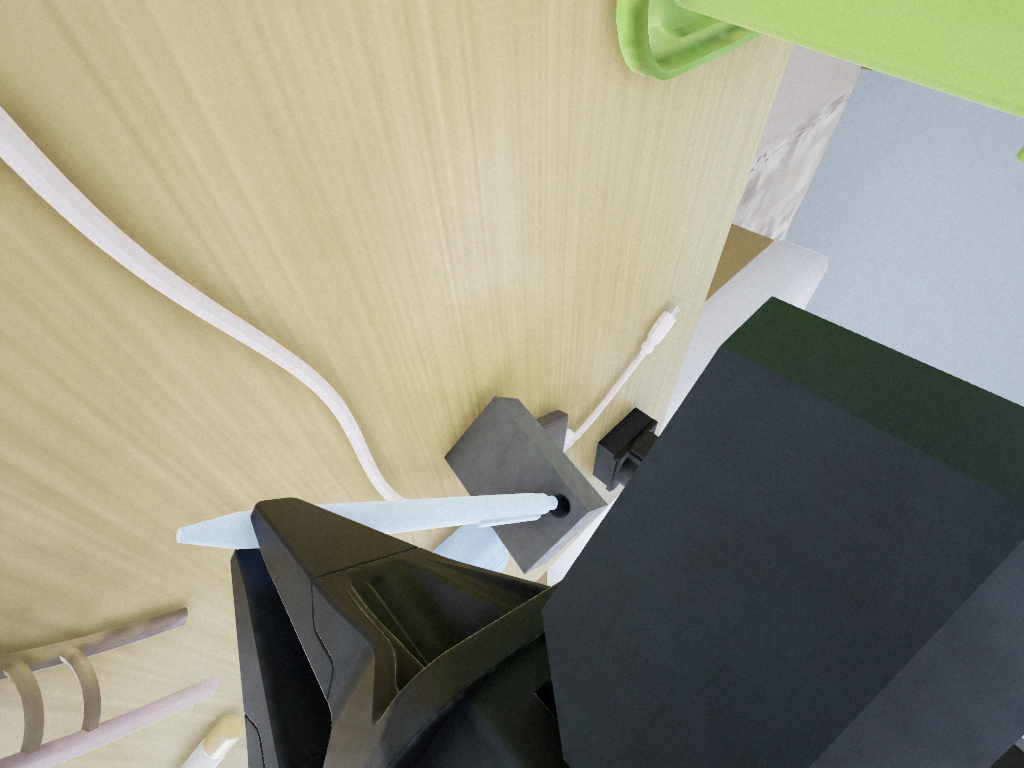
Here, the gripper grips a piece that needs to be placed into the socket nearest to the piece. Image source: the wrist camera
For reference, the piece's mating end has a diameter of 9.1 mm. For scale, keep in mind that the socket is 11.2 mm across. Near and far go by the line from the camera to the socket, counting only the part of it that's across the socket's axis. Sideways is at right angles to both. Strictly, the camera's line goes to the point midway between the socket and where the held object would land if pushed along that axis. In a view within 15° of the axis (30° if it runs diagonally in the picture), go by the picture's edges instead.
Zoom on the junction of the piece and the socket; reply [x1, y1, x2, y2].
[480, 460, 580, 560]
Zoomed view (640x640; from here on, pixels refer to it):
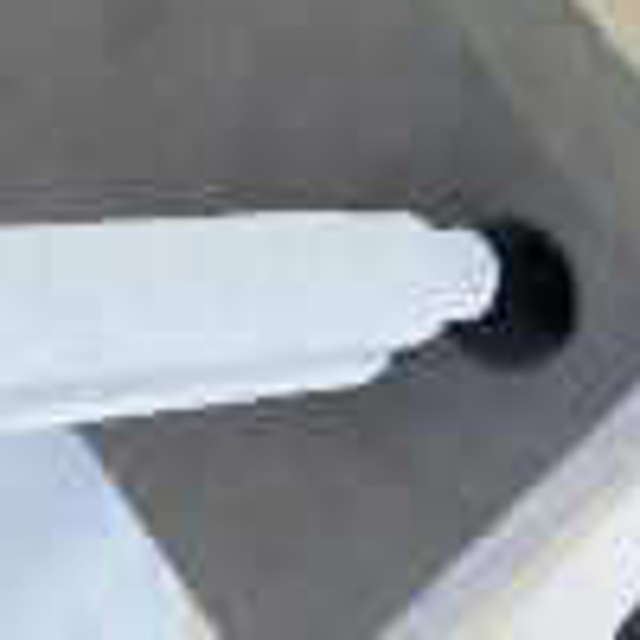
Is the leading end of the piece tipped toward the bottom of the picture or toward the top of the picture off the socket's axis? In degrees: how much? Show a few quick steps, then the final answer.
Leading end at (460, 273)
30 mm back along its center line: (209, 295)
If it were straight, that would be at (245, 336)
The difference has a component of 49.6 px toward the top of the picture
At about 15.98 px/mm, that's 49.6 / 15.98 = 3.1 mm
Its tail end leans asin(3.1 / 30) = 6° that way, so its leading end points toward the bottom of the picture
=> 6° down
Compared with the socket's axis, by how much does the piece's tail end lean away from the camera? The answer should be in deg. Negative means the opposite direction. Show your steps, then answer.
Leading end at (460, 273)
30 mm back along its center line: (209, 295)
If it were straight, that would be at (245, 336)
The difference has a component of 24.7 px further from the camera
At about 12.94 px/mm, that's 24.7 / 12.94 = 1.9 mm
Its tail end leans asin(1.9 / 30) = 4° that way, so its leading end points nearer to the camera
=> 4
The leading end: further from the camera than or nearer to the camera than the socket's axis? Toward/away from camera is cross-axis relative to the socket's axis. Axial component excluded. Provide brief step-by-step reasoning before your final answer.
Leading end at (460, 273), socket at (506, 294)
Gap along the axis ≈ 1.5 mm
Pushed straight in, it lands at (470, 271)
Its miss has a component of 27.8 px further from the camera
Scale that way ≈ 12.02 px/mm
Offset = 27.8 / 12.02 = 2.3 mm
=> further
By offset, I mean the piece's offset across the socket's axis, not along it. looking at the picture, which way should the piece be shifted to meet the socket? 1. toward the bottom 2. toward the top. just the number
1
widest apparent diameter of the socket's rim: 160 px
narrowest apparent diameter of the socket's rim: 135 px
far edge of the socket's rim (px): (441, 313)
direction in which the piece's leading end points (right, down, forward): [0.61, 0.15, 0.78]
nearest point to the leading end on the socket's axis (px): (497, 297)
